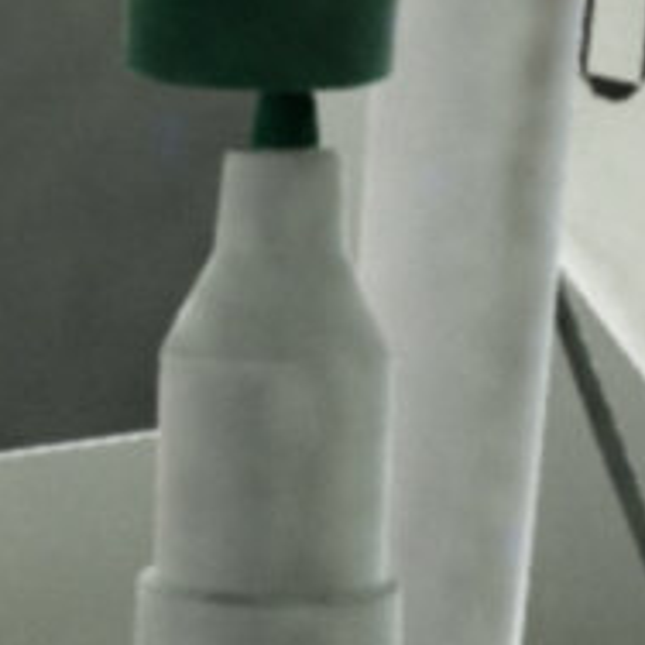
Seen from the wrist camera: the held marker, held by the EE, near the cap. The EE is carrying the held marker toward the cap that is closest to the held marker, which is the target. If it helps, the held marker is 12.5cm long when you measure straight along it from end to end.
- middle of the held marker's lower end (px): (286,80)
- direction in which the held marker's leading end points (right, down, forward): [0.00, -0.98, -0.22]
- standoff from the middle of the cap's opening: 0 mm

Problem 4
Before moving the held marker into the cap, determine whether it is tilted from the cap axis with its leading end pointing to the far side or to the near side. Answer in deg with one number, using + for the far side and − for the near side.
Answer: +8

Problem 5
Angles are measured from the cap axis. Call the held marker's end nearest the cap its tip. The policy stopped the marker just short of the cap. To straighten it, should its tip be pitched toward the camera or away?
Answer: Its tip should be pitched toward the camera.
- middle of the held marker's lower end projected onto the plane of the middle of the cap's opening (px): (287,71)
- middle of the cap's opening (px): (256,71)
